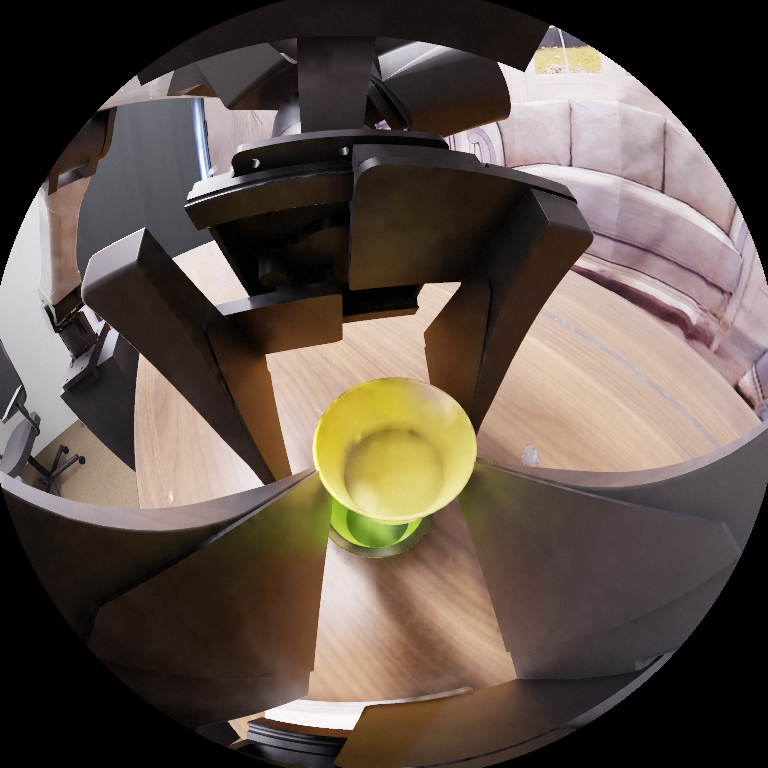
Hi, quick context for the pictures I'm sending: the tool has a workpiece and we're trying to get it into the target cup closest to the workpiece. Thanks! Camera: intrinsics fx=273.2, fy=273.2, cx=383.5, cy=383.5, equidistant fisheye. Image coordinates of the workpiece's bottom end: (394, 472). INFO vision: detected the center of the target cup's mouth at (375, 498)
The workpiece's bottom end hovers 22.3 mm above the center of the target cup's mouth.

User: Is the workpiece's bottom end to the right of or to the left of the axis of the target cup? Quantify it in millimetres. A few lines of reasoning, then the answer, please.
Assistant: Leading end at (394, 472), target cup at (375, 498)
Gap along the axis ≈ 22.3 mm
Pushed straight in, it lands at (393, 493)
Its miss has a component of 18.5 px to the right
Scale that way ≈ 2.16 px/mm
Offset = 18.5 / 2.16 = 8.6 mm
Final answer: right, 8.6 mm
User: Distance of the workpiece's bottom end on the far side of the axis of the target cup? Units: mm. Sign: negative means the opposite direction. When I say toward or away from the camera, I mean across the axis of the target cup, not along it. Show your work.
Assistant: Leading end at (394, 472), target cup at (375, 498)
Gap along the axis ≈ 22.3 mm
Pushed straight in, it lands at (393, 493)
Its miss has a component of 4.6 px further from the camera
Scale that way ≈ 1.96 px/mm
Offset = 4.6 / 1.96 = 2.3 mm
Final answer: 2.3
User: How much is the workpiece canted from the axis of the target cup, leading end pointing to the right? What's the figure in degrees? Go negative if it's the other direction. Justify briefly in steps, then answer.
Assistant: Leading end at (394, 472)
20 mm back along its center line: (394, 450)
If it were straight, that would be at (395, 447)
The difference has a component of 0.8 px to the left
At about 2.99 px/mm, that's 0.8 / 2.99 = 0.3 mm
Its rear end leans asin(0.3 / 20) = 1° that way, so its leading end points to the right
Final answer: 1
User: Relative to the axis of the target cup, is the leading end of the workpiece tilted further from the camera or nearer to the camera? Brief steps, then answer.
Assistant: Leading end at (394, 472)
20 mm back along its center line: (394, 450)
If it were straight, that would be at (395, 447)
The difference has a component of 2.6 px nearer to the camera
At about 2.56 px/mm, that's 2.6 / 2.56 = 1.0 mm
Its rear end leans asin(1.0 / 20) = 3° that way, so its leading end points further from the camera
Final answer: further
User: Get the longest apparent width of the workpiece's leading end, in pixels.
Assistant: 107 px
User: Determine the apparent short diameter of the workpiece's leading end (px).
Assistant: 97 px
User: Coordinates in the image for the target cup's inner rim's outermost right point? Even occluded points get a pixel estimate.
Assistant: (426, 495)
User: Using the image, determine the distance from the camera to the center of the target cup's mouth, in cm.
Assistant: 13.0 cm
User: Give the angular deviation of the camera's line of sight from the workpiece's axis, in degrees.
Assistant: 22°
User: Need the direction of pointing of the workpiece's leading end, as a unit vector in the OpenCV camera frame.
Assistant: [0.02, 0.66, 0.75]
